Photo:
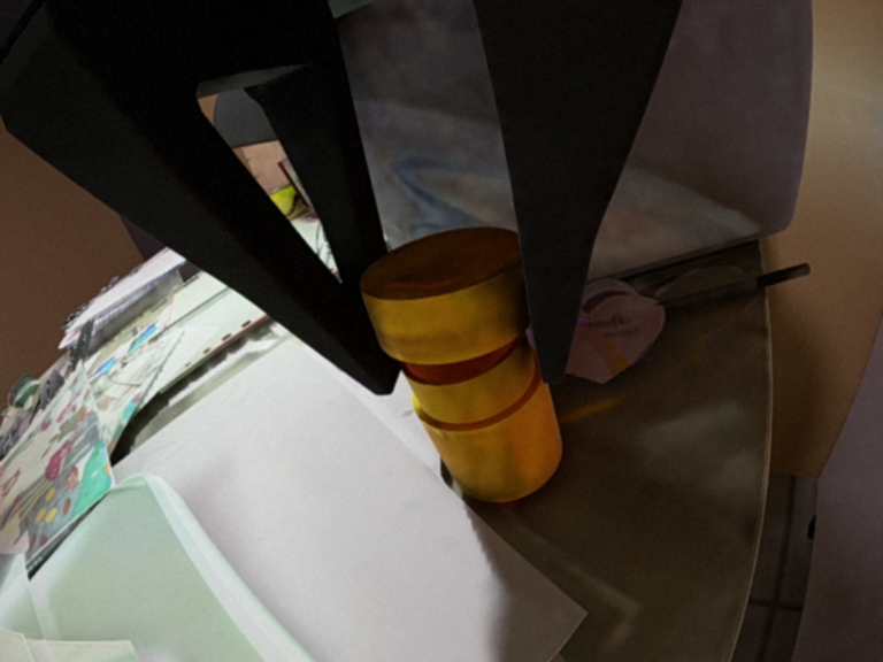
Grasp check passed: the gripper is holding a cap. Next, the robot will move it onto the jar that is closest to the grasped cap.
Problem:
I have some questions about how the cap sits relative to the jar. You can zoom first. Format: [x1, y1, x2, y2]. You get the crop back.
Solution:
[360, 220, 620, 480]
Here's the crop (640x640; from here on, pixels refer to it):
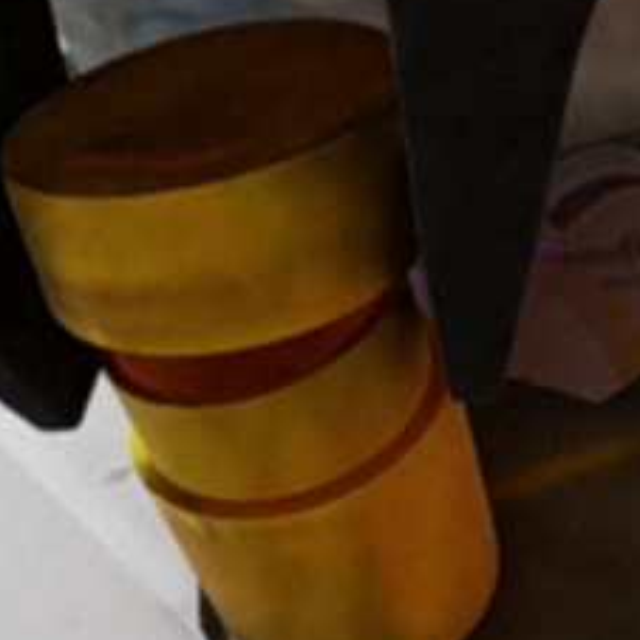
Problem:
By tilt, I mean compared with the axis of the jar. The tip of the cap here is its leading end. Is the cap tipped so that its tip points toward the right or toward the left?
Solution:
Its tip points toward the left.
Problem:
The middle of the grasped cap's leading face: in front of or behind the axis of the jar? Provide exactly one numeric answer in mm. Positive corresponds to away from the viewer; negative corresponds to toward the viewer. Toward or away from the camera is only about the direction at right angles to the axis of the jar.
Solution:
-2.5
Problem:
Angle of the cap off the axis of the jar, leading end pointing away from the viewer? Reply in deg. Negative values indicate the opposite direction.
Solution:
-2
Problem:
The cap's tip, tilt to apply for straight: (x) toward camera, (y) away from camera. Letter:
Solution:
y
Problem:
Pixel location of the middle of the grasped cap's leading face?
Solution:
[239, 233]
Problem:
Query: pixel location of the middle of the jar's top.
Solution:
[245, 294]
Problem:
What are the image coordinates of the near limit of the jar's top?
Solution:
[282, 390]
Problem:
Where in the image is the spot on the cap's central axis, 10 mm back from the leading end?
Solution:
[205, 105]
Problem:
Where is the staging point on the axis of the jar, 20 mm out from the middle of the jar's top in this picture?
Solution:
[151, 63]
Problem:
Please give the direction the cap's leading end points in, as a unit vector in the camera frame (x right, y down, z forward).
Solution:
[0.24, 0.84, 0.49]
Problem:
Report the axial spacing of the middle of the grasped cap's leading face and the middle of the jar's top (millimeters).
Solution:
6.7 mm
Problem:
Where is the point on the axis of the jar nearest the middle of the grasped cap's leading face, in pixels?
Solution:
[217, 223]
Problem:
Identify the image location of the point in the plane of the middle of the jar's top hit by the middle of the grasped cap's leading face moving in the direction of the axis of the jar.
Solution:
[267, 306]
